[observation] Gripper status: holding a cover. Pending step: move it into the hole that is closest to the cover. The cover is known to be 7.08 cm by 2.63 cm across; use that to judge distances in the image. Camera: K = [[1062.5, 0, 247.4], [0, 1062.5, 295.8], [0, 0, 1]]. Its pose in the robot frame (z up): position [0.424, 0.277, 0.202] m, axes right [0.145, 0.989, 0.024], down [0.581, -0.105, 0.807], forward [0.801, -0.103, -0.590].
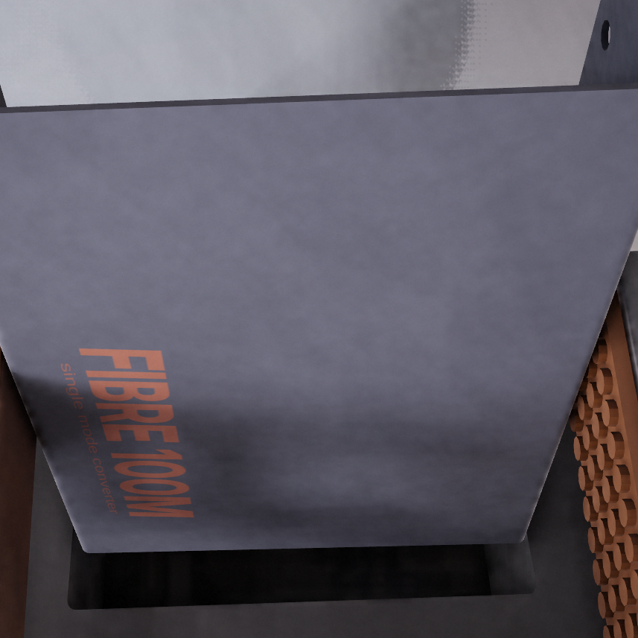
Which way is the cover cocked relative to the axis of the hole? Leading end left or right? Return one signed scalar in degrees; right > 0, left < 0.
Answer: 1

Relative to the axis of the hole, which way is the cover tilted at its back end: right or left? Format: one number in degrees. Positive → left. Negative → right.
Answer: 1

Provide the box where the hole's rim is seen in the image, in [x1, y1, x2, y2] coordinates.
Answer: [66, 423, 538, 610]

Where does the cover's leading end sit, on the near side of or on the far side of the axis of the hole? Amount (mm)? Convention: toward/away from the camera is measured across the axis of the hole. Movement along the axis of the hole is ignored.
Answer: 5 mm to the far side

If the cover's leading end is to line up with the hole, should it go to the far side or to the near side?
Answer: near side

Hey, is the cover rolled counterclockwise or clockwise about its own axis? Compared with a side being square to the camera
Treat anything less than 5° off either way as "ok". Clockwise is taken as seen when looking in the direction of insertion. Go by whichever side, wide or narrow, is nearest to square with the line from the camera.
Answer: ok

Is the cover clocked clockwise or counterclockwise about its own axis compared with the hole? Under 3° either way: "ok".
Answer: ok

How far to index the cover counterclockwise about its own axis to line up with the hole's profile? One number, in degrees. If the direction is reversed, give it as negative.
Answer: 1

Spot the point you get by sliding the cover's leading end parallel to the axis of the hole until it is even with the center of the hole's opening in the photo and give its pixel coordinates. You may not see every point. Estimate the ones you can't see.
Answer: [299, 487]

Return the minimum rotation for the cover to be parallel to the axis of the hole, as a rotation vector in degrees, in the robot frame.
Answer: [0, 1, -1]

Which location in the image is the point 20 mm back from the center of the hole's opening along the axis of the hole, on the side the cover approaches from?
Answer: [297, 456]

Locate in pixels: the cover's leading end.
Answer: [299, 474]

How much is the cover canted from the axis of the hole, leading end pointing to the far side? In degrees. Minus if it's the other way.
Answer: -1

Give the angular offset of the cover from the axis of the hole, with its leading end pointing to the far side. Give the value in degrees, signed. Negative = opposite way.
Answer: -1

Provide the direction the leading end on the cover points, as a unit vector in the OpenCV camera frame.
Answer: [0.05, 0.61, 0.79]

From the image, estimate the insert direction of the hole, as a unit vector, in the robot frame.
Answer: [0.99, -0.11, 0.00]

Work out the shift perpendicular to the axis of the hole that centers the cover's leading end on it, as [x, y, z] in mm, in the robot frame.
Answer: [-0.1, -0.6, 4.5]

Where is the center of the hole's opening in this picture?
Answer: [296, 512]

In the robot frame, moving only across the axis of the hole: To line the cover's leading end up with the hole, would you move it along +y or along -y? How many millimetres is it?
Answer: 1 mm -y
